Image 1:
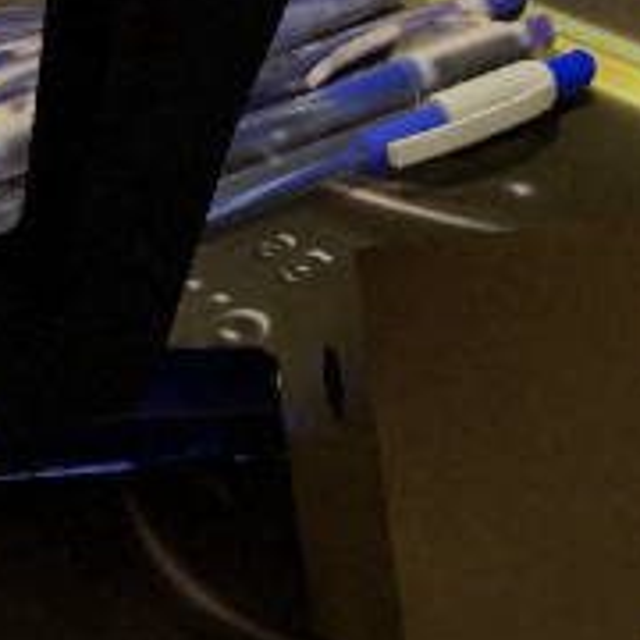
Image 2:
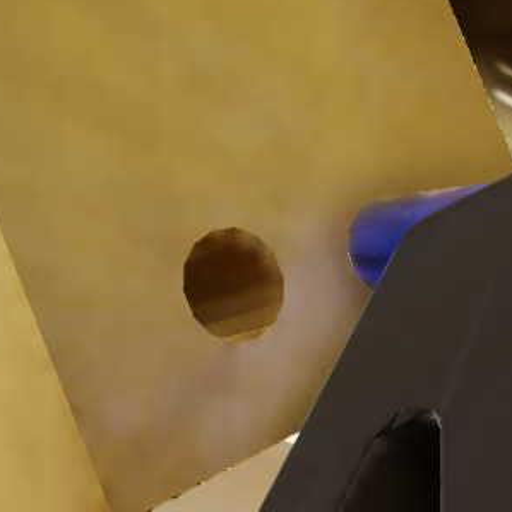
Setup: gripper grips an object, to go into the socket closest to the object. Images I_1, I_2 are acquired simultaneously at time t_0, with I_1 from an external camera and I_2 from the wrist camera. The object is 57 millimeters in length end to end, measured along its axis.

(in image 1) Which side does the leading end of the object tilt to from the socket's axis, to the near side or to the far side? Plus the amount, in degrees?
6.0 deg to the far side

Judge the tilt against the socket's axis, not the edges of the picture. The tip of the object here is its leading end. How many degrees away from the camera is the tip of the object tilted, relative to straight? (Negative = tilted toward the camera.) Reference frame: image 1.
6.0°

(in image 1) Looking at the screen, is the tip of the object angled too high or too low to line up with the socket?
Too low

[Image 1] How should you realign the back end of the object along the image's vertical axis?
Tilt it down

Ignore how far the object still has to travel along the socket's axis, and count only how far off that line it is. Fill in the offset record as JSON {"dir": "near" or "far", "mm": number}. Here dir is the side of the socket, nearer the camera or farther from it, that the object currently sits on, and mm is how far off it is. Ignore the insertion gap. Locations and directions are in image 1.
{"dir": "far", "mm": 10}

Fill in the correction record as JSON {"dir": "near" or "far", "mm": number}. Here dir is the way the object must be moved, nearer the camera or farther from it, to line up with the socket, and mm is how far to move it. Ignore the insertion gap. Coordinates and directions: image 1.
{"dir": "near", "mm": 10}
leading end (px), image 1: (276, 379)
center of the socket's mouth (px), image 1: (333, 383)
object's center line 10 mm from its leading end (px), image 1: (183, 381)
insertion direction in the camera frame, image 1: [0.96, -0.16, 0.21]
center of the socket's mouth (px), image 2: (234, 284)
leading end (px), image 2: (375, 245)
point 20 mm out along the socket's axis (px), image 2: (395, 229)
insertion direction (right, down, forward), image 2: [-0.53, 0.26, 0.81]
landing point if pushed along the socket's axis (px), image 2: (347, 255)
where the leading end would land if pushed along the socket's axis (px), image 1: (311, 374)
